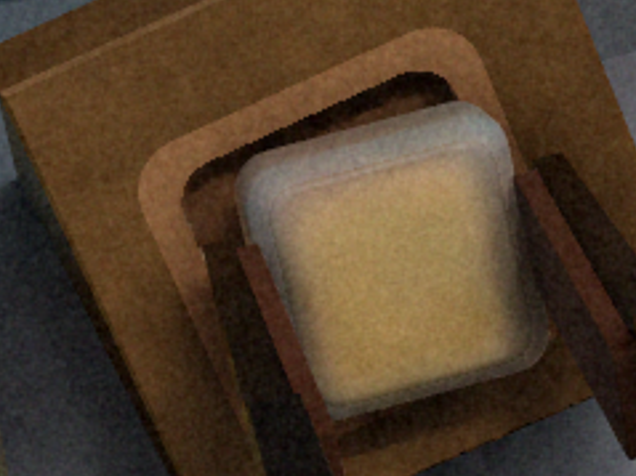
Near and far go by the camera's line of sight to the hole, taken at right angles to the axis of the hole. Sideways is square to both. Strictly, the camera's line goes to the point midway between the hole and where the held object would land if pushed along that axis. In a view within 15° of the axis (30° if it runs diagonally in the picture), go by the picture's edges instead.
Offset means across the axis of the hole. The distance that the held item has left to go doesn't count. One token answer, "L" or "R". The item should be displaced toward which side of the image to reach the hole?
L
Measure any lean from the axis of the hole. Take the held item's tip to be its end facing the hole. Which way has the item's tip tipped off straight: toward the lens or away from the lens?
Away from the lens, by 8.5°.
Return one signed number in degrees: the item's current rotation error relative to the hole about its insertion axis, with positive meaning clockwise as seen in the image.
10.5
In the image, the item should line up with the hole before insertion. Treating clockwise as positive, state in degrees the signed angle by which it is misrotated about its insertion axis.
+10.5°
